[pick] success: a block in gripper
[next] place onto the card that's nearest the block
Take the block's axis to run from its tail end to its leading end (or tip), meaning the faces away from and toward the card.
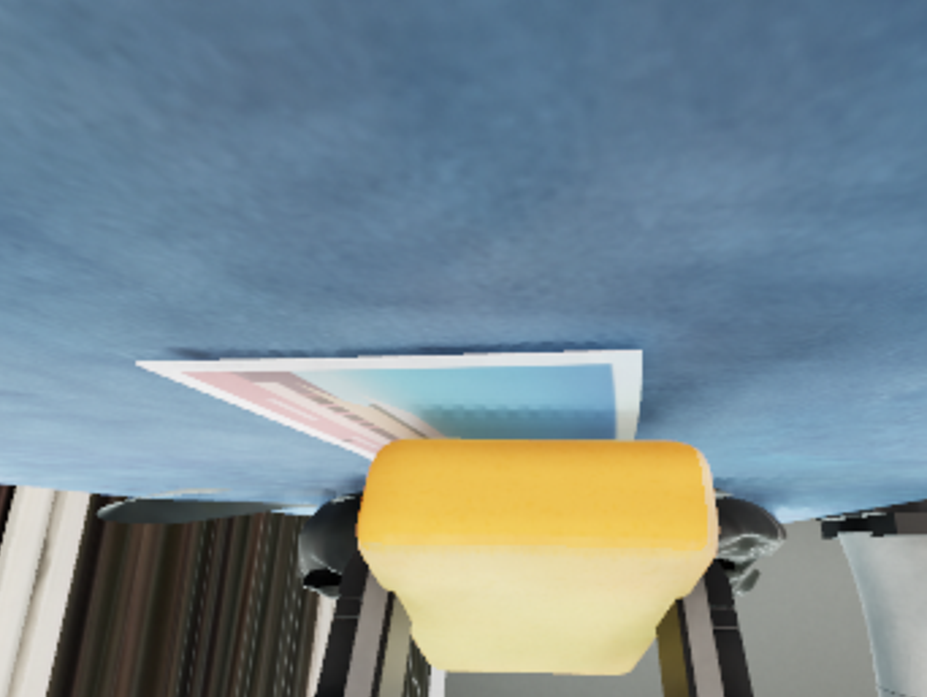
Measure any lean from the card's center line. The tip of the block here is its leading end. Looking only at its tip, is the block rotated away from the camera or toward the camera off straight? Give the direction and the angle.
Away from the camera, 22°

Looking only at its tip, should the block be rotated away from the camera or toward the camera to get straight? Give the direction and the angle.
Toward the camera, 22°

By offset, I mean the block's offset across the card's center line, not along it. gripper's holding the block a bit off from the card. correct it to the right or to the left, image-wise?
to the left

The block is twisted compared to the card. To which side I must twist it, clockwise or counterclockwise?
Counterclockwise

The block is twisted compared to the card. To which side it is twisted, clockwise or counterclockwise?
Clockwise

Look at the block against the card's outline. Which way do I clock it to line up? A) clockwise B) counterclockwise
B
